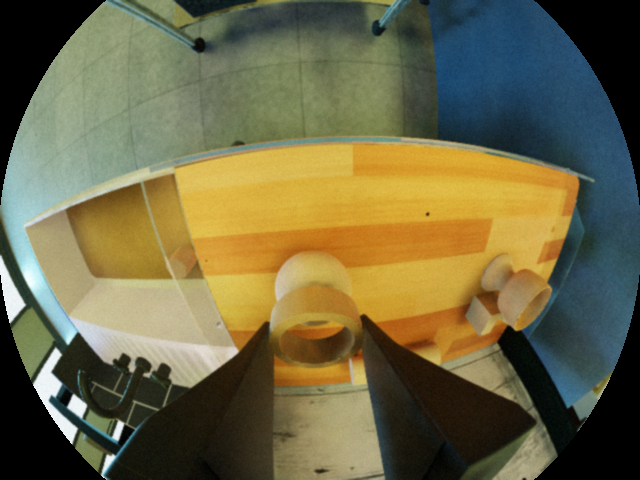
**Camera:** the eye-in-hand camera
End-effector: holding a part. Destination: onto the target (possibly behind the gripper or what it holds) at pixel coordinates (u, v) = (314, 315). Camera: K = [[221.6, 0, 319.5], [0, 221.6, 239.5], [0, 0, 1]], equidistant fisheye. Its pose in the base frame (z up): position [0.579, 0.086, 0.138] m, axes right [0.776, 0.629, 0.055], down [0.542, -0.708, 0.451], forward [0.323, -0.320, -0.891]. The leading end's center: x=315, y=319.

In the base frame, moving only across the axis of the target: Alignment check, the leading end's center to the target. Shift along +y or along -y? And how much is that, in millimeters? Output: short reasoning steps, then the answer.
Move right ≈ -0.1 mm, along [0.76, 0.65, 0.00]
Move farther from the camera ≈ -2.1 mm, along [0.65, -0.76, 0.00]
y: -0.1 × 0.65 + -2.1 × -0.76 = 1.5 mm
=> 1.5 mm +y
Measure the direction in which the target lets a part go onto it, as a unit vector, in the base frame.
[0.00, 0.00, -1.00]
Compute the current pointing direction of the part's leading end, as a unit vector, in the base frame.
[-0.01, 0.00, -1.00]
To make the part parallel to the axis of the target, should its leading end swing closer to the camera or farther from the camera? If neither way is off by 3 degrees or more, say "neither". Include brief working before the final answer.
If it were straight, the part would be seen about 47° from end-on
It's seen about 48° from end-on
Its rear end leans 48 - 47 = 1° farther from the camera, so its leading end points closer to the camera
=> neither
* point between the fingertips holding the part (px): x=318, y=330
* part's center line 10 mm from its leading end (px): x=316, y=335
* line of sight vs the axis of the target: 46 degrees
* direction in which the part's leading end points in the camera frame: [-0.07, -0.46, 0.89]
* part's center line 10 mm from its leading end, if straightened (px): x=316, y=335
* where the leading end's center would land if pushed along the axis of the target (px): x=315, y=318
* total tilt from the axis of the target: 1 degree
